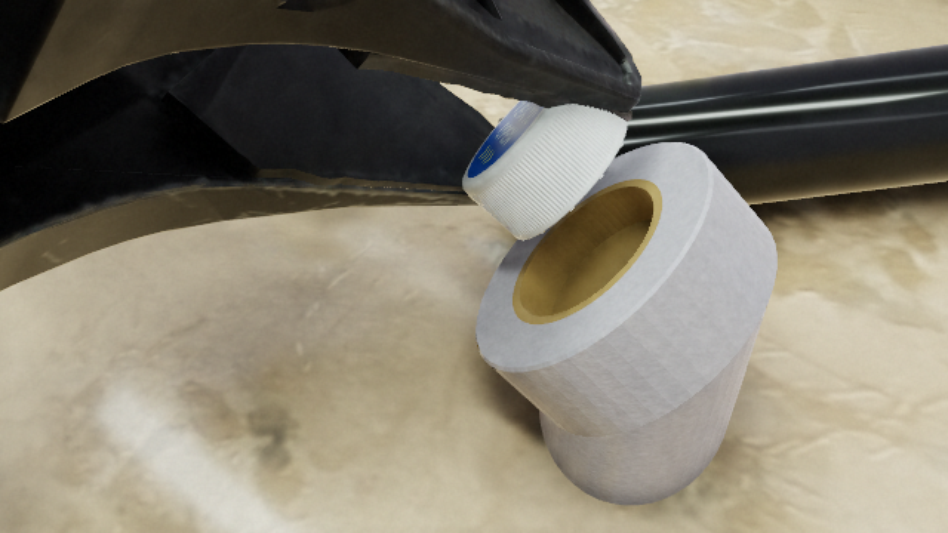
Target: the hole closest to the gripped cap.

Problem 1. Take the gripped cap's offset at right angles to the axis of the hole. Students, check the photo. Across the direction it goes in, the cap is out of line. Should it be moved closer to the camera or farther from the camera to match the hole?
Closer

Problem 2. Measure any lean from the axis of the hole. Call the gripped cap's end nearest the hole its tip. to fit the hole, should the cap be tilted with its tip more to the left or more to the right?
left

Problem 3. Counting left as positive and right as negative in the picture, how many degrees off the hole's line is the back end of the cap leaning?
4°

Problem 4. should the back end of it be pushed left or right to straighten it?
right

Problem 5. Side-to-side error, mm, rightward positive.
7.2 mm

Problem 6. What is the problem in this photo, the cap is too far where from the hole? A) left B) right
B

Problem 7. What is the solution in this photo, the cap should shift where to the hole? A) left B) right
A

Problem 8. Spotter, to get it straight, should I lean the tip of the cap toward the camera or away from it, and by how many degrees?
Away from the camera, 7°

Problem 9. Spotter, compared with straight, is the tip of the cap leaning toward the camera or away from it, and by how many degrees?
Toward the camera, 7°
